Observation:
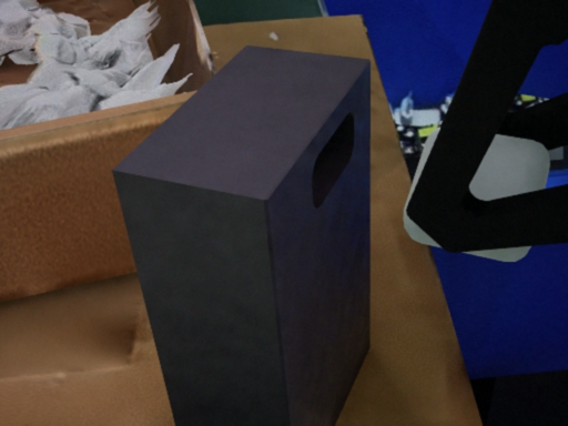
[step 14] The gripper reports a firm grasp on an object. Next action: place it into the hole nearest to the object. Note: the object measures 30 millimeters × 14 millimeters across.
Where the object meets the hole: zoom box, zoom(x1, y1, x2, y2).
zoom(270, 60, 550, 340)
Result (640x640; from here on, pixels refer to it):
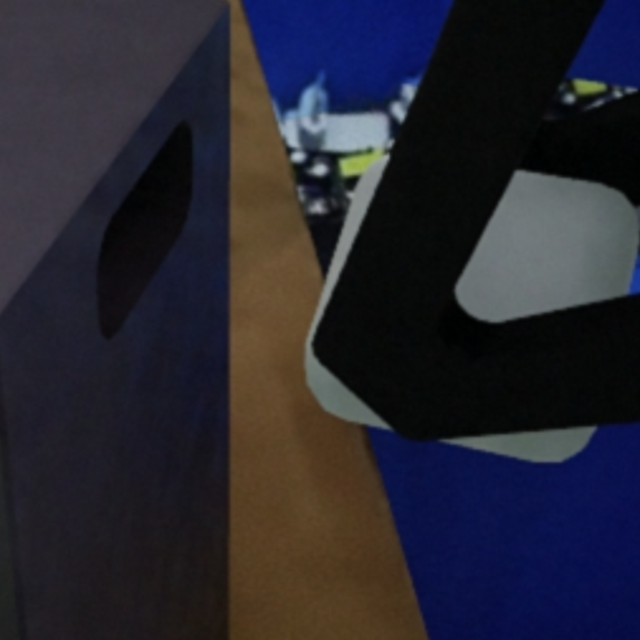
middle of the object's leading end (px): (331, 275)
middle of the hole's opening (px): (147, 226)
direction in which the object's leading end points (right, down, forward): [-0.92, -0.20, 0.34]
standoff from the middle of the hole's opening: 21.4 mm
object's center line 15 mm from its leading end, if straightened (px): (471, 299)
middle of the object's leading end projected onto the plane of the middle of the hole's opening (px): (145, 243)
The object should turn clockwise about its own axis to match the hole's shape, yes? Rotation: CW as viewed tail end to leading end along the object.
yes
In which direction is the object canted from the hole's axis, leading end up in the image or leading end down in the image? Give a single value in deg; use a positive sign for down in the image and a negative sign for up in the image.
-1.0
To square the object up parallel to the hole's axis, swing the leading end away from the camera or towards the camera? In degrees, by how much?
0.8° away
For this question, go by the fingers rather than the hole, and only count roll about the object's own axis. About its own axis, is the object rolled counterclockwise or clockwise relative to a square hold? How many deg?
23.4° counterclockwise
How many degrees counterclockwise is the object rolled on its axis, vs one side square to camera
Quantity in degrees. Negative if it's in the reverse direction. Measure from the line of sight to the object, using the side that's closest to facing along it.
-30.5
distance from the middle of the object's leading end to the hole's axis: 1.9 mm
